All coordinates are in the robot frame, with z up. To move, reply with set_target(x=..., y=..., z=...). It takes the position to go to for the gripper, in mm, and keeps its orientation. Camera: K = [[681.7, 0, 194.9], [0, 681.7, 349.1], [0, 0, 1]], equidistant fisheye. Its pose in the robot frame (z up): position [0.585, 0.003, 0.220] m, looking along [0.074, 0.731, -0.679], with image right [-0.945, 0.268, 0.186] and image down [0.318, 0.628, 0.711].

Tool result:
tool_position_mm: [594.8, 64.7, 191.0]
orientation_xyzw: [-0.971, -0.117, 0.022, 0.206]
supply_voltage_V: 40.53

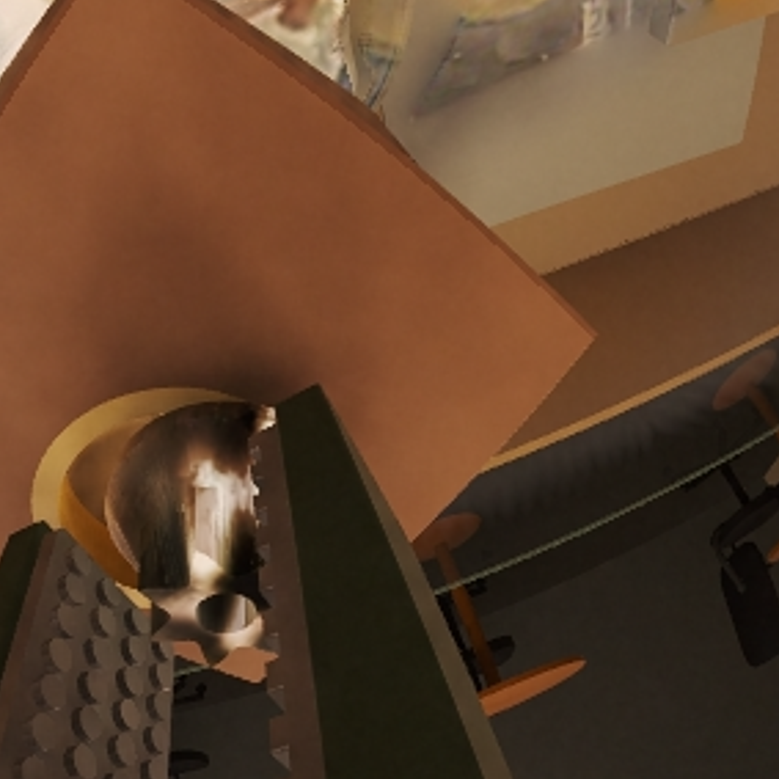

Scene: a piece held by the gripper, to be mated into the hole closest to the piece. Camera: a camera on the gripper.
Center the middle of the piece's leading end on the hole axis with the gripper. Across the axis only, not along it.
set_target(x=601.7, y=67.4, z=192.1)
